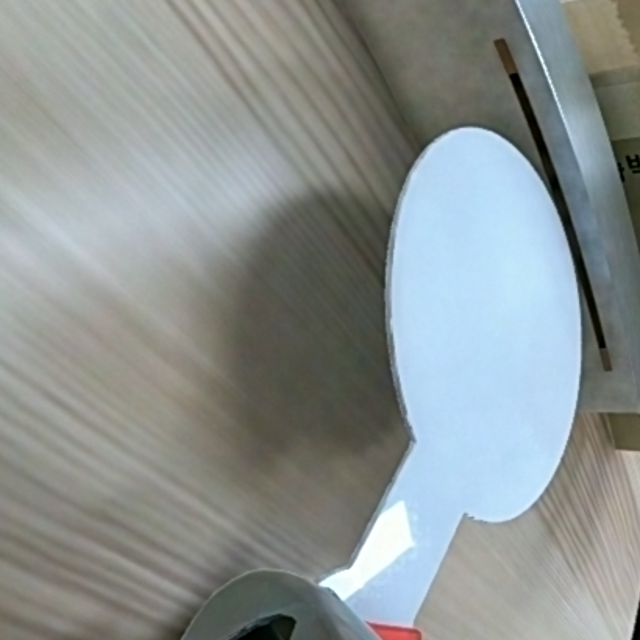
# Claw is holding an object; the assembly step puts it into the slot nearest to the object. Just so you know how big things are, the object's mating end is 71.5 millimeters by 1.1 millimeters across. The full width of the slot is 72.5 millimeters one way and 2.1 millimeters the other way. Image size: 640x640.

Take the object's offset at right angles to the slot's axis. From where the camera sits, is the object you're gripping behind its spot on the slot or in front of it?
In front
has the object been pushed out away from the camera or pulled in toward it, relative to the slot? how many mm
pulled in toward the camera, 2 mm
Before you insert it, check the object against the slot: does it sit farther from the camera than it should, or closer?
Closer
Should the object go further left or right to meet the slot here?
right
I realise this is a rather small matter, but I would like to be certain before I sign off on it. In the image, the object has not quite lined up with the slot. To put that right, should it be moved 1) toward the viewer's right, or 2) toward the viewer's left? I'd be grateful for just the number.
1
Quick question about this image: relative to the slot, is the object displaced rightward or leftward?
It's displaced leftward.
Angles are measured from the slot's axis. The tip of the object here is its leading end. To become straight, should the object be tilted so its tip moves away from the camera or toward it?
It should be tilted so its tip moves away from the camera.
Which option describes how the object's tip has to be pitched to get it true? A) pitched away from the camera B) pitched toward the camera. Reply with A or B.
A
